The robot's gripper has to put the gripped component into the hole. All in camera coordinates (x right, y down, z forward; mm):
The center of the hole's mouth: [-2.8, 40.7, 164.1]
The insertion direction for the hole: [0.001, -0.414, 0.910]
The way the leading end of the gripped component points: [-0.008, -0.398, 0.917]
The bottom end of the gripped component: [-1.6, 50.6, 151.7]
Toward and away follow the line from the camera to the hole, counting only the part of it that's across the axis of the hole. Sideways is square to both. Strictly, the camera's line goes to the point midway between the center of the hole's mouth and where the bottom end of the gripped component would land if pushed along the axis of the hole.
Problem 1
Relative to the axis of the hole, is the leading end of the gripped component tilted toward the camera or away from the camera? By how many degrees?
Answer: away, 1 deg

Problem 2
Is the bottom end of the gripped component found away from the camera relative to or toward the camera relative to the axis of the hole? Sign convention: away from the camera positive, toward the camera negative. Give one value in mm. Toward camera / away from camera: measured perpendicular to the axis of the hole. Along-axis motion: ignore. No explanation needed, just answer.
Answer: 3.9

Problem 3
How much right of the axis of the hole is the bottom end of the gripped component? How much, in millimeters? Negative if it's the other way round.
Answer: 1.3

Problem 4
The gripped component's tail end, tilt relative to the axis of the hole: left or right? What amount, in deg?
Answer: 0 deg
